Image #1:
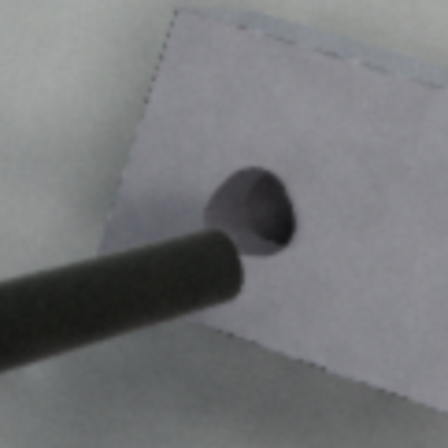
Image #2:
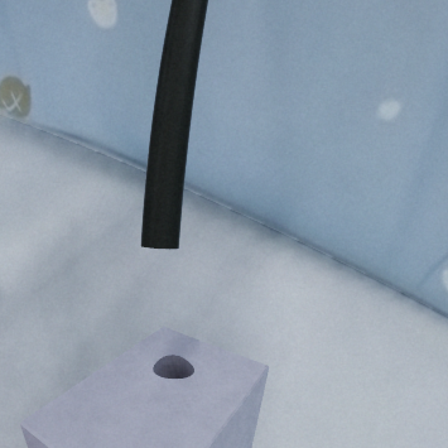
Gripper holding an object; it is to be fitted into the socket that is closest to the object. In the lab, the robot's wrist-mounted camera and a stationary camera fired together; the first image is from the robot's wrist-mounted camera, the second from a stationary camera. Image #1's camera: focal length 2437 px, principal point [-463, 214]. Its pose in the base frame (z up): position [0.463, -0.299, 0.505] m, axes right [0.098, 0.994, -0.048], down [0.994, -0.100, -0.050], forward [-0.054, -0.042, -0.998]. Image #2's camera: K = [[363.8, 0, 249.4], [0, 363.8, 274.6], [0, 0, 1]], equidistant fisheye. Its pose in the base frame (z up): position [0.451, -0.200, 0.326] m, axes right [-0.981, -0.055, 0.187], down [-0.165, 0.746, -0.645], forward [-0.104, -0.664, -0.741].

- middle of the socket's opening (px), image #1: [250, 214]
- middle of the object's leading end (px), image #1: [207, 267]
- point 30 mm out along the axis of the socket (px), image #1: [171, 231]
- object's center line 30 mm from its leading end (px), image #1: [53, 311]
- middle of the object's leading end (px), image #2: [159, 246]
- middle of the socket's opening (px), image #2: [173, 367]
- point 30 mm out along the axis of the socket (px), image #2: [181, 239]
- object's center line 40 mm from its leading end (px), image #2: [182, 42]
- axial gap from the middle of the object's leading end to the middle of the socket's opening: 2.9 cm
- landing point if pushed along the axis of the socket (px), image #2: [155, 371]
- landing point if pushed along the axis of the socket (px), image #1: [281, 247]

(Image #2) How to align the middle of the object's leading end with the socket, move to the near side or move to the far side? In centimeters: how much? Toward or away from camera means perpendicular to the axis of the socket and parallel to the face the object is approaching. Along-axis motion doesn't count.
far side, 0.2 cm

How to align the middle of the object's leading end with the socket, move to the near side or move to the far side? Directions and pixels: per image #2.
far side

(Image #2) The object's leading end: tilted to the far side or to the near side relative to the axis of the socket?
near side

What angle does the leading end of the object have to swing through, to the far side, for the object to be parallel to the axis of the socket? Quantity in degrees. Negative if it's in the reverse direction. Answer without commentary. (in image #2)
10.2

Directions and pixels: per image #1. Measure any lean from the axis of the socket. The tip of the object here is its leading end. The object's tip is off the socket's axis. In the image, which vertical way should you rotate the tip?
Down

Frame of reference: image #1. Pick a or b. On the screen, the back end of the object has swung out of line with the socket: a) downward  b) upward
a
